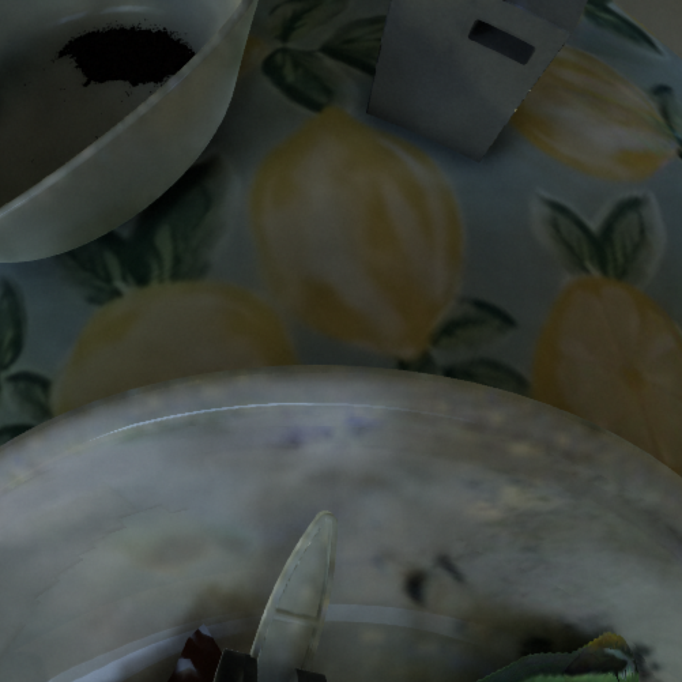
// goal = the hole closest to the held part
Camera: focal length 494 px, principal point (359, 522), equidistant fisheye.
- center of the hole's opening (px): (501, 42)
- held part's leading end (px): (329, 512)
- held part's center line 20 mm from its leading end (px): (296, 609)
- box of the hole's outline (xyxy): [466, 18, 537, 66]
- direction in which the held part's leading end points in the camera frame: [0.33, -0.94, -0.12]
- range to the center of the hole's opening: 14.1 cm
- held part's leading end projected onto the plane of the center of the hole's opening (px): (540, 57)
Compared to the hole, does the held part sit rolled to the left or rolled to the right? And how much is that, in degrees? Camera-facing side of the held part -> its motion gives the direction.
10° right
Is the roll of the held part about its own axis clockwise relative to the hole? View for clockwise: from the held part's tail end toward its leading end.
yes
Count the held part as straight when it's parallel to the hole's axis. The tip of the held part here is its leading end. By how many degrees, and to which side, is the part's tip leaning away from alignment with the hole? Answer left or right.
5 degrees, left
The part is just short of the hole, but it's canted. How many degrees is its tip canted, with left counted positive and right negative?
+5°
